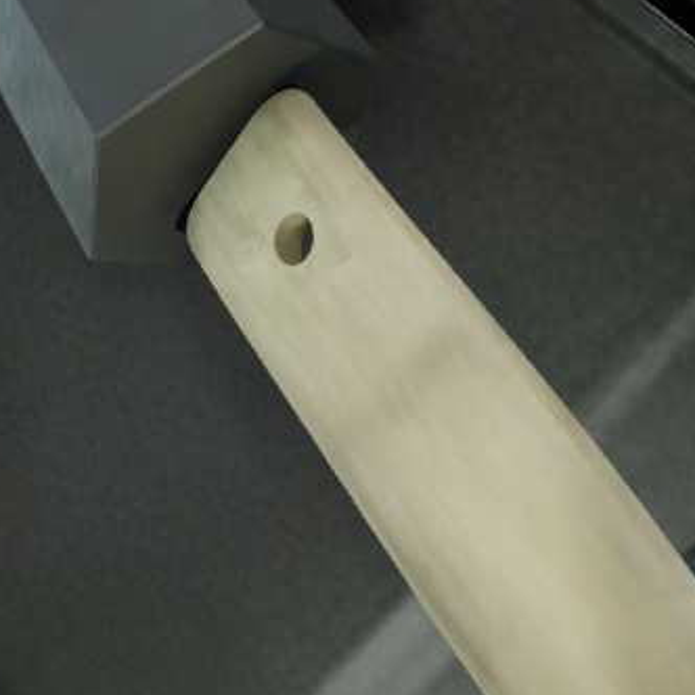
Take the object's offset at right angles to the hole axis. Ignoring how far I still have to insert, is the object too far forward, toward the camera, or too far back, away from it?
It's too far forward.

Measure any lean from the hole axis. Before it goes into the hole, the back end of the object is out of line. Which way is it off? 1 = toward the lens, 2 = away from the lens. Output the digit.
1

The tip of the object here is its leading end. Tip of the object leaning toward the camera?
No
